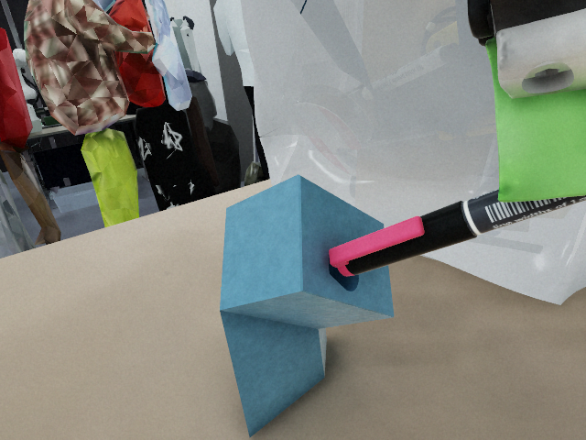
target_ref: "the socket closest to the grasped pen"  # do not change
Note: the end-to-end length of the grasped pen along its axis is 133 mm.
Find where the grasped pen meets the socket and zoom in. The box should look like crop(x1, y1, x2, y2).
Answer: crop(250, 140, 480, 370)
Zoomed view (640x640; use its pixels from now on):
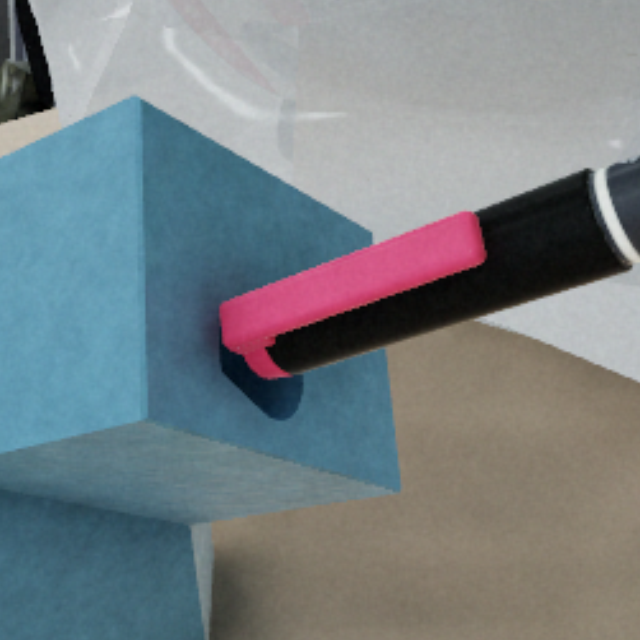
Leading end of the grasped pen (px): (250, 338)
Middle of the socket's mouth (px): (262, 357)
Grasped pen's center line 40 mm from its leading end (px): (561, 228)
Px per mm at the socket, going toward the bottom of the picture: 7.8
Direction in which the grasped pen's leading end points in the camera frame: [-0.74, 0.34, 0.58]
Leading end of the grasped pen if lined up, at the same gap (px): (277, 353)
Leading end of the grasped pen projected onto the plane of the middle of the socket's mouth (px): (235, 342)

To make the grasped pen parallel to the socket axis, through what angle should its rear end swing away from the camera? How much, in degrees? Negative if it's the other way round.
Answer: -1.3

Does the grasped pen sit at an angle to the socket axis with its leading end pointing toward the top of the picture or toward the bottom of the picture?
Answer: Down

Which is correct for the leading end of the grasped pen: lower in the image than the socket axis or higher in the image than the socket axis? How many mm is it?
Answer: Higher, 3 mm

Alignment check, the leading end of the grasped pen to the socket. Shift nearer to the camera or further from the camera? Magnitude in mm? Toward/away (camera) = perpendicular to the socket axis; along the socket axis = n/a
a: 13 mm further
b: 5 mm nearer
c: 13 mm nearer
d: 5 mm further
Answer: d
